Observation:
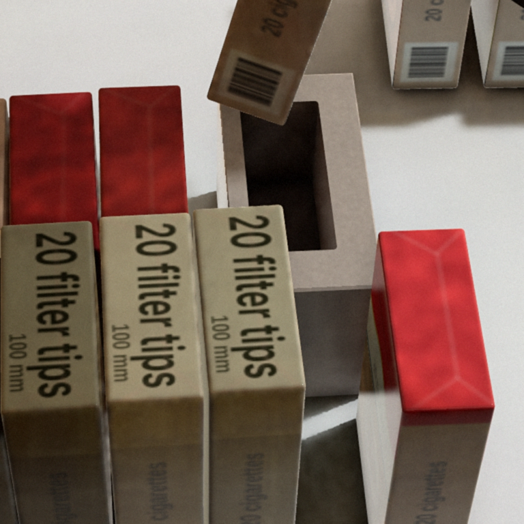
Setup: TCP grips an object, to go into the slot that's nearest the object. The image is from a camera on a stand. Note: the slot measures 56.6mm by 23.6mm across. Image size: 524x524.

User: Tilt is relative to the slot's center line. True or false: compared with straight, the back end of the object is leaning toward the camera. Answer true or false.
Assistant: true
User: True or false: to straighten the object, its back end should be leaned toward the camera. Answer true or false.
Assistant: false
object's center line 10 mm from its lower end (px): [277, 19]
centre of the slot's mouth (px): [286, 174]
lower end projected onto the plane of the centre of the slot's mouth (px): [265, 123]
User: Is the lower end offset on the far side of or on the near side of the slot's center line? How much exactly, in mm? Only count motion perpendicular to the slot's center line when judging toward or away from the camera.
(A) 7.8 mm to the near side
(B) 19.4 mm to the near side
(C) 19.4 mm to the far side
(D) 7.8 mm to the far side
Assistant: C
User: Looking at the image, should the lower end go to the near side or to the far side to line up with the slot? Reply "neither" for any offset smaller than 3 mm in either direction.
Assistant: near side
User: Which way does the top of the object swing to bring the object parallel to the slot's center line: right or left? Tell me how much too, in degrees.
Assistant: left, 12 deg
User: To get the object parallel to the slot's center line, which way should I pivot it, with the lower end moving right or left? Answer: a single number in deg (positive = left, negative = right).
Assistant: -12
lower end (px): [268, 43]
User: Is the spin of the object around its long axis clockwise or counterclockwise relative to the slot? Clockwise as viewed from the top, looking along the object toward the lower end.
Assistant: clockwise
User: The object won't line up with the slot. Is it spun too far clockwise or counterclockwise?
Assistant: It's spun 18° too far clockwise.
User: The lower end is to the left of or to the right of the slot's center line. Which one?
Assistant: left
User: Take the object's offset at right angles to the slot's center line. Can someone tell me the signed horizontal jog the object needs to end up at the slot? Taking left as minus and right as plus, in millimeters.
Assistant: +6.8 mm
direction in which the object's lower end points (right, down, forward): [-0.23, 0.56, 0.80]
